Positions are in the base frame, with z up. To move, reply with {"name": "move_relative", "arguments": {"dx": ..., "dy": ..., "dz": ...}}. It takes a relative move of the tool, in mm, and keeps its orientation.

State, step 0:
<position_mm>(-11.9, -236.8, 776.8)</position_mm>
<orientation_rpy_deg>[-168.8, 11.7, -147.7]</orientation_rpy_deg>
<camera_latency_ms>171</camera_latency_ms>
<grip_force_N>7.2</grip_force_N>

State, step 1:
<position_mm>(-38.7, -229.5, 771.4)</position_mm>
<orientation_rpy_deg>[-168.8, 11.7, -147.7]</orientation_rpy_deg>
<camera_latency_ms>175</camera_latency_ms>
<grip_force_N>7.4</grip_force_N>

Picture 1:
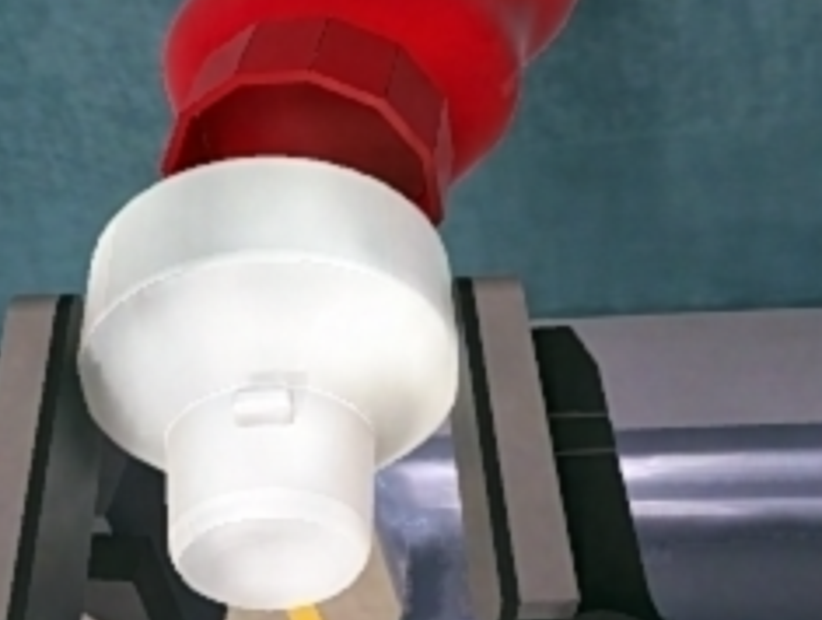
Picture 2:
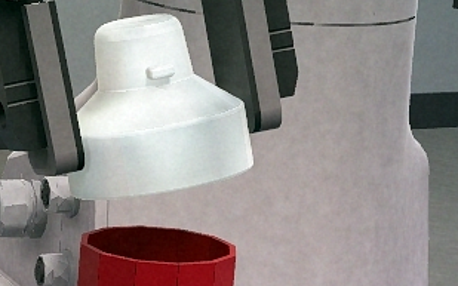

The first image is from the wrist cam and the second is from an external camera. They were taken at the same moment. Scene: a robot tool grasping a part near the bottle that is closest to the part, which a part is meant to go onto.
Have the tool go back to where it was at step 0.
{"name": "move_relative", "arguments": {"dx": 26.8, "dy": -7.3, "dz": 5.4}}
